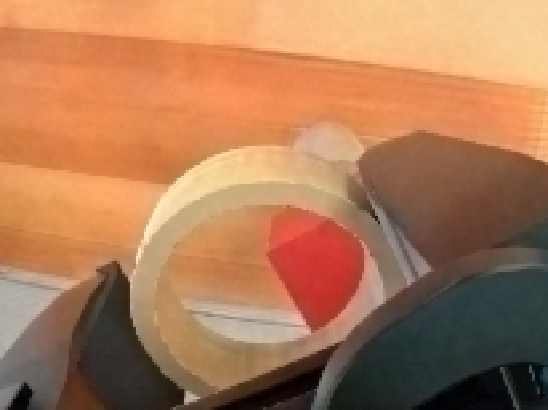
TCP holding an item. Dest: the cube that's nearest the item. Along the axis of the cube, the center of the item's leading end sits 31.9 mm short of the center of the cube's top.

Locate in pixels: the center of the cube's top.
(353, 279)
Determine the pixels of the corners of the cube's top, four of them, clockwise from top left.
(263, 253), (383, 191), (439, 301), (325, 358)
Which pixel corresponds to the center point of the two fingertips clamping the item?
(268, 271)
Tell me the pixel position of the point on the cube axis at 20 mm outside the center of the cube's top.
(361, 315)
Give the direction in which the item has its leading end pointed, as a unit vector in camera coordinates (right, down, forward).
[-0.07, -0.32, 0.95]
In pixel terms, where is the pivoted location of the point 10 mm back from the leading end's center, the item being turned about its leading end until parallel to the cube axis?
(262, 283)
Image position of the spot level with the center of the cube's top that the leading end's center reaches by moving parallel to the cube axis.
(275, 213)
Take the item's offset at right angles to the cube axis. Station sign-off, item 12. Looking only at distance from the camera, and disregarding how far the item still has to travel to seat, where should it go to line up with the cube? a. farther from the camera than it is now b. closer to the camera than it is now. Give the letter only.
a
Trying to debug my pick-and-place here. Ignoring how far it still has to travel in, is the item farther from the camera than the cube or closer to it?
Closer
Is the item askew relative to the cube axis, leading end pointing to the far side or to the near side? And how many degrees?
Near side, 10 degrees
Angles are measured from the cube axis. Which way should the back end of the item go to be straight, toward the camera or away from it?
Toward the camera, by 10°.
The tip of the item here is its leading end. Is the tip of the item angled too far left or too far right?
Too far left
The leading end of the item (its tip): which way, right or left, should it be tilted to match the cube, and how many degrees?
Right, 4°
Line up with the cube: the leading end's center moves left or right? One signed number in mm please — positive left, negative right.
-16
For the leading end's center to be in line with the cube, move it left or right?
Right
